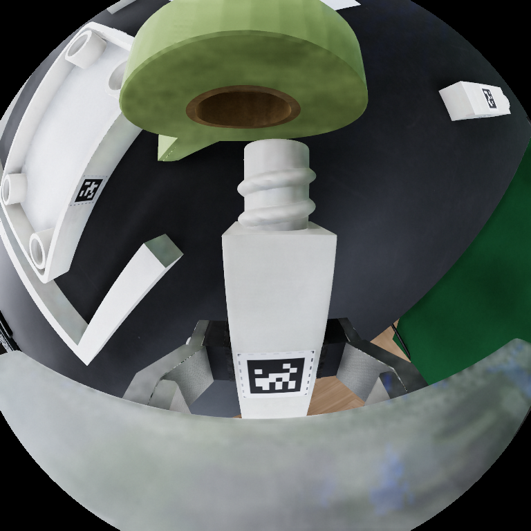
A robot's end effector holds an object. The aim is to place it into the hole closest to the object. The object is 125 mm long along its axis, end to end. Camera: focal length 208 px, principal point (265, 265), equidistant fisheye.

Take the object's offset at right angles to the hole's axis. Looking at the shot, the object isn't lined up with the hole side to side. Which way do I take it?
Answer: Left

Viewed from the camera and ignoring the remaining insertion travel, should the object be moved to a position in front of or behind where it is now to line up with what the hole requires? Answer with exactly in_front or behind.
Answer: in_front
